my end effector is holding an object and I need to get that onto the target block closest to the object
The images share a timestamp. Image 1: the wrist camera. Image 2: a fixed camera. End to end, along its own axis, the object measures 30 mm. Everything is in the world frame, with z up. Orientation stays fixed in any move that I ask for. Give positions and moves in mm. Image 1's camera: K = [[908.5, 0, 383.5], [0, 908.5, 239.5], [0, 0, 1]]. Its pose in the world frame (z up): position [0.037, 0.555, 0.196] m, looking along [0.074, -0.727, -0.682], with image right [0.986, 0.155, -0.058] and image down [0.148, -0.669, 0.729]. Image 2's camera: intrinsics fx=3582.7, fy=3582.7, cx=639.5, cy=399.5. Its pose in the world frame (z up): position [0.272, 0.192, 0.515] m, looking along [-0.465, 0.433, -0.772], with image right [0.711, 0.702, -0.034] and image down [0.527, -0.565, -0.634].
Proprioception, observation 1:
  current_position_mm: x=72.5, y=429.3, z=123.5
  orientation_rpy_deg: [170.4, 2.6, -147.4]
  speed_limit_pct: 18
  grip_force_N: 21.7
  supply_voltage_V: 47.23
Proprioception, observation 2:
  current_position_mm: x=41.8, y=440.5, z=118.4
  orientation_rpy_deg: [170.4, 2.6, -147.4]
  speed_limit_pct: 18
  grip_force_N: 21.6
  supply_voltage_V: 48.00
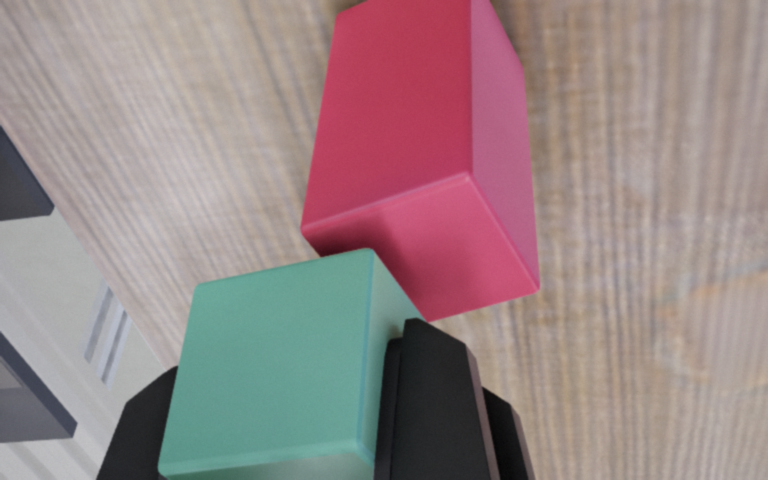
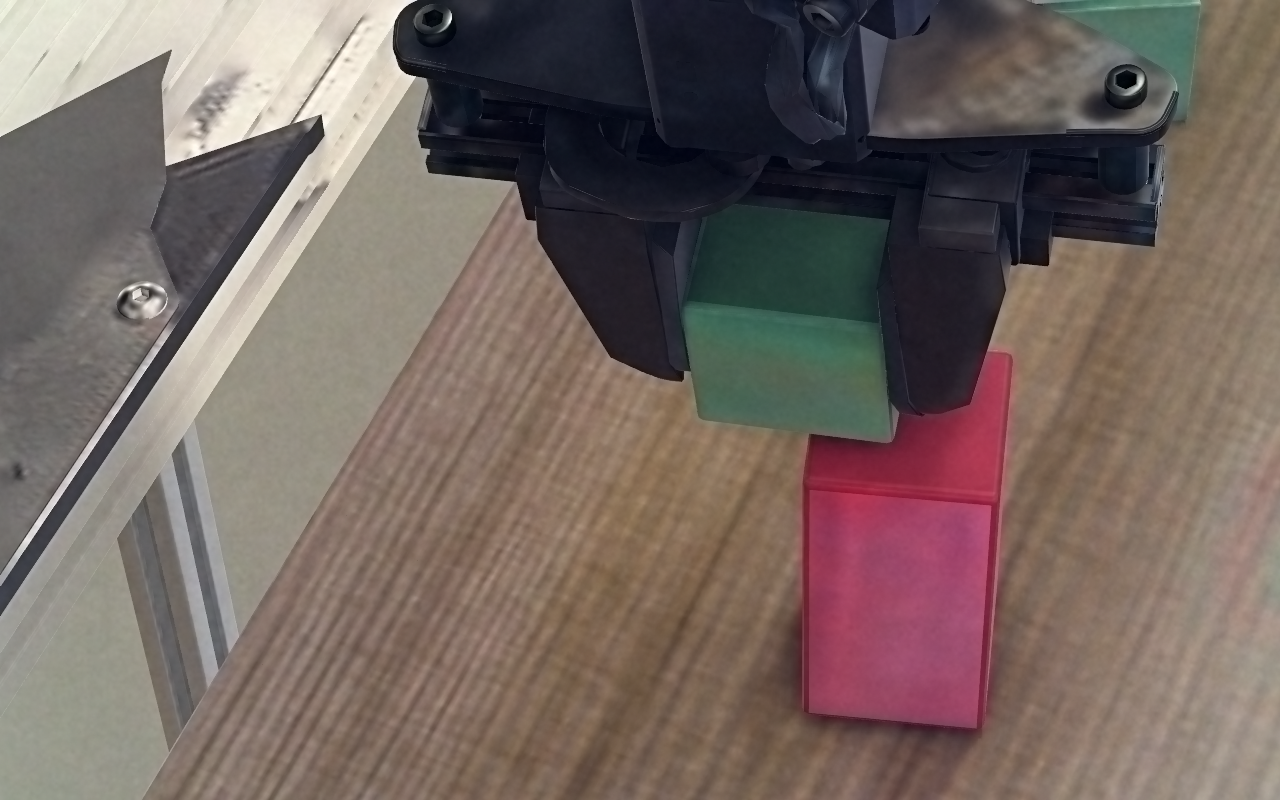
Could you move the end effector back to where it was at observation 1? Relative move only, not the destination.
x=30.7, y=-11.2, z=5.1

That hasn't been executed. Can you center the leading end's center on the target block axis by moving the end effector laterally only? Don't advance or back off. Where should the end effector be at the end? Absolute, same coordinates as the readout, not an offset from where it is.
x=56.0, y=446.3, z=118.4
